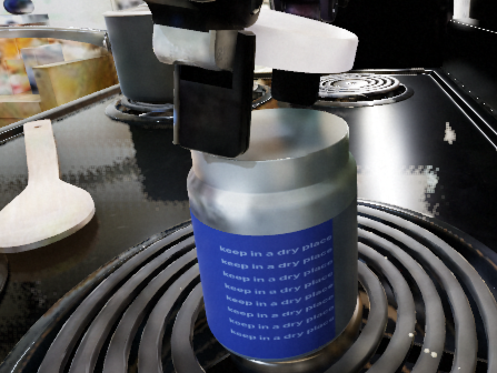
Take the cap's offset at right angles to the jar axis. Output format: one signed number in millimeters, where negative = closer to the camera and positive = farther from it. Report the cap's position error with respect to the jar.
6.7
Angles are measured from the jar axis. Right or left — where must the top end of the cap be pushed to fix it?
It must be pushed to the left.
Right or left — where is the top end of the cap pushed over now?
It is pushed over to the right.
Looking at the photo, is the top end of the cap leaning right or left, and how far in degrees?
Right, 13.8°
